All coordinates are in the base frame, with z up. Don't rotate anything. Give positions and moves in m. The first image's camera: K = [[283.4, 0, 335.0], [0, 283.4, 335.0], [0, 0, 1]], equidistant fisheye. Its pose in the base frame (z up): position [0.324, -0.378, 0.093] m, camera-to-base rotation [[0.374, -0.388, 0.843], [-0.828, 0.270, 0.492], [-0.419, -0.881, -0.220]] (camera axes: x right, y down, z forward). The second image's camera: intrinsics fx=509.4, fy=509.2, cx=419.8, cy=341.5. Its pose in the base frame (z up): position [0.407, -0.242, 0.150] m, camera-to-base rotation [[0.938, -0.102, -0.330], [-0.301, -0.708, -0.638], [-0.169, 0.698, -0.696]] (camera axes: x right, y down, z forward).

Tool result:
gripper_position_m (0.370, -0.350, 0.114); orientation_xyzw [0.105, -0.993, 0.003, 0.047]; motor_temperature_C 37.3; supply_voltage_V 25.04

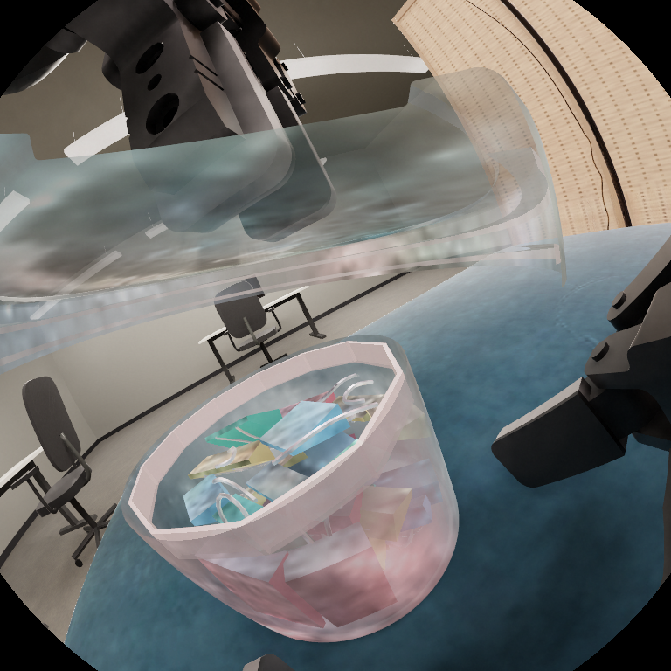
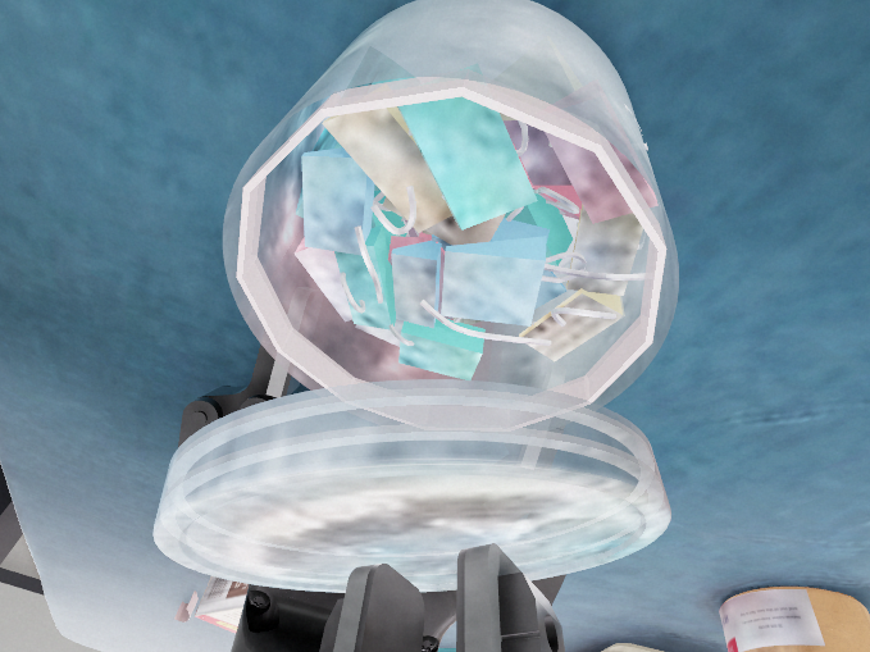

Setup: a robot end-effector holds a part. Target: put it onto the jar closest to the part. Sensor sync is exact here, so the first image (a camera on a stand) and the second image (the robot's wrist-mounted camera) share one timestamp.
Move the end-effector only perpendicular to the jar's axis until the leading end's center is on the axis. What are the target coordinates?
(0.380, -0.322, 0.114)
